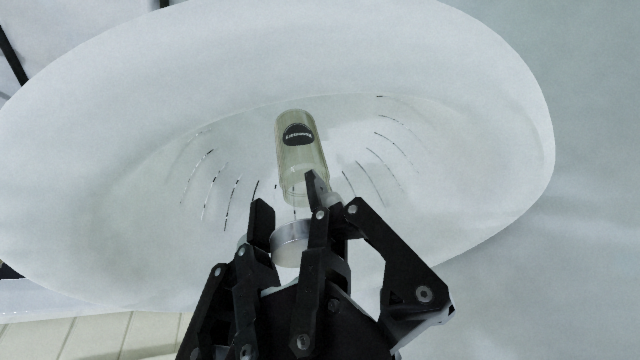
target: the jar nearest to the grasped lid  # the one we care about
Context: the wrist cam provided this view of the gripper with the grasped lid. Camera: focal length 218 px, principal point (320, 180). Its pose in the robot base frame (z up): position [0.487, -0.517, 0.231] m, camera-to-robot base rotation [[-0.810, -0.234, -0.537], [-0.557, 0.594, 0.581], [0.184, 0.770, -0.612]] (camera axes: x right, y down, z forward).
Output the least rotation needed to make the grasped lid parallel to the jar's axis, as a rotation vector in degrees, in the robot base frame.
[-4, -1, 0]
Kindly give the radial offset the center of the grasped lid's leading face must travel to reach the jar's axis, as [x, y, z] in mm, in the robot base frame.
[-7.3, -5.2, 0.0]
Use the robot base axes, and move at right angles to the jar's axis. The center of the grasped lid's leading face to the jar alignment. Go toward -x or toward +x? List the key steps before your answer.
Move to the right ≈ 9.0 mm, along [-0.81, -0.59, 0.00]
Move away from the viewer ≈ 0.1 mm, along [-0.59, 0.81, 0.00]
x: 9.0 × -0.81 + 0.1 × -0.59 = -7.3 mm
So: -x
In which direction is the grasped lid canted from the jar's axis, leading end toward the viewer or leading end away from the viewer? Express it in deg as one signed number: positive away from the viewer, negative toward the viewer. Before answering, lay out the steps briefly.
If it were straight, the grasped lid would be seen about 66° from end-on
It's seen about 62° from end-on
Its rear end leans 66 - 62 = 4° toward the viewer, so its leading end points away from the viewer
So: 4
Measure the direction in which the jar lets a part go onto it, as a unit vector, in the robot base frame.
[0.00, 0.00, -1.00]
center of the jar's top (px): (307, 194)
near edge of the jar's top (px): (305, 179)
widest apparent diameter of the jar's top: 49 px
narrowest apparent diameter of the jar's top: 28 px
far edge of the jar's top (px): (309, 207)
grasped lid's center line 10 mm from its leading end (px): (304, 249)
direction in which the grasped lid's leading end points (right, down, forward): [-0.20, -0.72, 0.66]
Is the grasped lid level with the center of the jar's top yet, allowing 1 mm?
no
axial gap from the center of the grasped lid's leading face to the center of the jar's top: 33.9 mm
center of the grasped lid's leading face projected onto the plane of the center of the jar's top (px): (296, 196)
